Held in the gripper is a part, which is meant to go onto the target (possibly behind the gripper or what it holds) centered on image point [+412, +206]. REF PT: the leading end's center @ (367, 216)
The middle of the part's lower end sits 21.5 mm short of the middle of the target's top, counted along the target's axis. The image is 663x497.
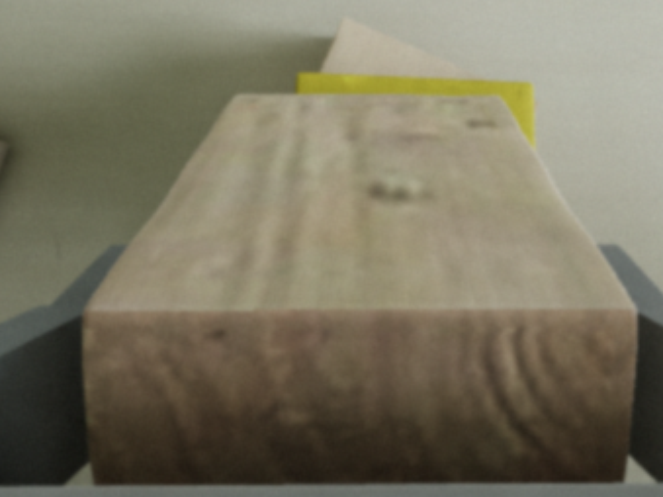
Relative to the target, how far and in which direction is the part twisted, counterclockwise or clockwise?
It's twisted 2° counterclockwise.
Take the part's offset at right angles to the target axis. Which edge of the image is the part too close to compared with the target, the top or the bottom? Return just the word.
top
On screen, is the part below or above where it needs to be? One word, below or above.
above
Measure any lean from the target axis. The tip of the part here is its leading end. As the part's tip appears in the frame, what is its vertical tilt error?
Tip tilted up
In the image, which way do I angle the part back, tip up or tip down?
Tip down
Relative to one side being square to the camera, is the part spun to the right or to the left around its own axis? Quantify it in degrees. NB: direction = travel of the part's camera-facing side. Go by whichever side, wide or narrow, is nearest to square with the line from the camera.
left, 1 deg
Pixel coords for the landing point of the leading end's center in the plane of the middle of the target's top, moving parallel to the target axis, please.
(367, 193)
